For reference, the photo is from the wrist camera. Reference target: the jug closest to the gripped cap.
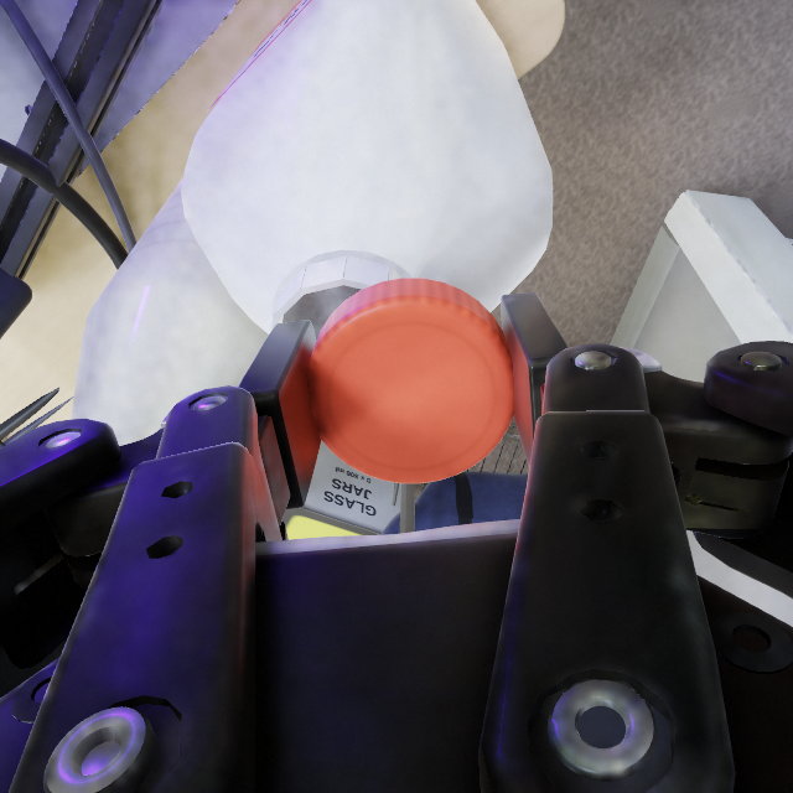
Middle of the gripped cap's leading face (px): (411, 369)
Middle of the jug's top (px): (348, 349)
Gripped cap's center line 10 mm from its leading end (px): (411, 393)
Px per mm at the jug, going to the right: 4.7
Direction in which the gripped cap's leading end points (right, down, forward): [0.02, -0.48, 0.88]
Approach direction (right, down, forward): [0.03, -0.67, 0.74]
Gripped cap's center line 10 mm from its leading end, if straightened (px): (410, 403)
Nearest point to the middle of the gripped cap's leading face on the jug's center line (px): (345, 369)
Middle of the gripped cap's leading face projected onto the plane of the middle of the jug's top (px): (411, 349)
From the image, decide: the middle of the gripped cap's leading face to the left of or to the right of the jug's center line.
Right
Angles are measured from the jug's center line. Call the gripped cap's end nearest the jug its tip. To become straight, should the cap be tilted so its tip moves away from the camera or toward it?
It should be tilted so its tip moves toward the camera.
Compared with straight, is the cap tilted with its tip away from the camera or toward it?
It's tilted with its tip away from the camera.
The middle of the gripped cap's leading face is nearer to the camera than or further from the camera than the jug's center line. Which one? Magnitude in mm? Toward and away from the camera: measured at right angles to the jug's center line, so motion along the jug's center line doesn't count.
Nearer, 1.3 mm
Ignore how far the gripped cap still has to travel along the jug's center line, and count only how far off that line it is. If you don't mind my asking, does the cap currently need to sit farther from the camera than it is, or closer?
farther
